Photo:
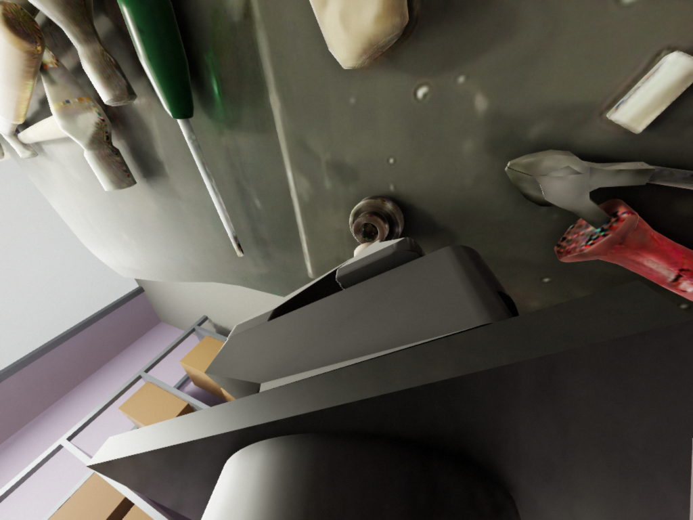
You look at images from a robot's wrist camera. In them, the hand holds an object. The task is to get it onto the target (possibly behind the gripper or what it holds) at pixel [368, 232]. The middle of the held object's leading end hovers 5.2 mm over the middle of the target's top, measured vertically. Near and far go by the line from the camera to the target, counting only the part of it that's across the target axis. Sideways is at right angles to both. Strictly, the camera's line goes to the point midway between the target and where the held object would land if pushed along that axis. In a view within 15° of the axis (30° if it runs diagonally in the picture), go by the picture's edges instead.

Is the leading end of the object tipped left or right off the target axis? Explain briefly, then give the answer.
Leading end at (368, 251)
10 mm back along its center line: (370, 265)
If it were straight, that would be at (362, 261)
The difference has a component of 9.5 px right
At about 1.93 px/mm, that's 9.5 / 1.93 = 4.9 mm
Its back end leans asin(4.9 / 10) = 29° that way, so its leading end points left
Answer: Left
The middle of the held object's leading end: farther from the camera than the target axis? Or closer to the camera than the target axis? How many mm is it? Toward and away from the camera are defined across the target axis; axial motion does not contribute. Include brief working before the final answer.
Leading end at (368, 251), target at (368, 232)
Gap along the axis ≈ 5.2 mm
Pushed straight on, it lands at (371, 247)
Its miss has a component of 10.6 px farther from the camera
Scale that way ≈ 1.5 px/mm
Offset = 10.6 / 1.5 = 7.1 mm
Answer: 7.1 mm farther
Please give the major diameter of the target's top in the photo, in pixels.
35
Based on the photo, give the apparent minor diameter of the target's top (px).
29
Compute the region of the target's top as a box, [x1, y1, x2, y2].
[352, 216, 385, 247]
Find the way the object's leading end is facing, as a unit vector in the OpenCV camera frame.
[-0.07, -0.73, 0.68]
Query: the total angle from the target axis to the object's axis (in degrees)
30
